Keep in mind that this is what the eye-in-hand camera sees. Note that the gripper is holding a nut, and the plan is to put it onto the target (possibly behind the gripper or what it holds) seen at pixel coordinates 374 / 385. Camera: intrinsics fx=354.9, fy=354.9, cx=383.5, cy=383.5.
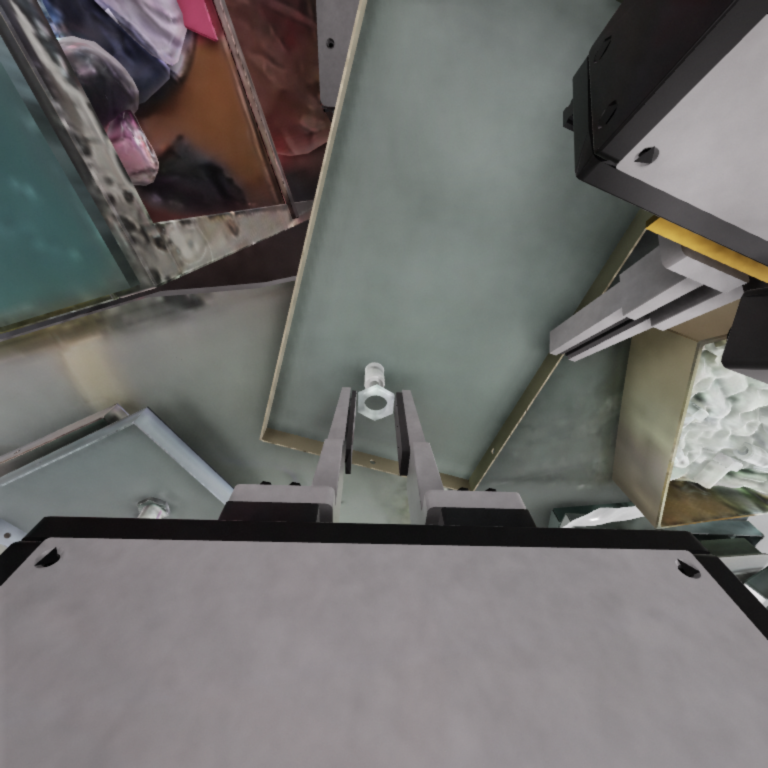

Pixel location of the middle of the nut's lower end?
(375, 400)

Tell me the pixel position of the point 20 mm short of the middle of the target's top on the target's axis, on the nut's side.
(374, 405)

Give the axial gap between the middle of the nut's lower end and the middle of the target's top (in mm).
20

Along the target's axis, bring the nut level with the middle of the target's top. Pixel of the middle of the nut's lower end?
(375, 380)

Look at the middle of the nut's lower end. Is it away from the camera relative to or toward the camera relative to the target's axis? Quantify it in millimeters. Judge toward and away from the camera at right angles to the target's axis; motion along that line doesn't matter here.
3 mm toward

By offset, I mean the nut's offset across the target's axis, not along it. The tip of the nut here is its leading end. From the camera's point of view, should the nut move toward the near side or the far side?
Toward the far side.

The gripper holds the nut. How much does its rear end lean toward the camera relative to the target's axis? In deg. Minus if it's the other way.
-3
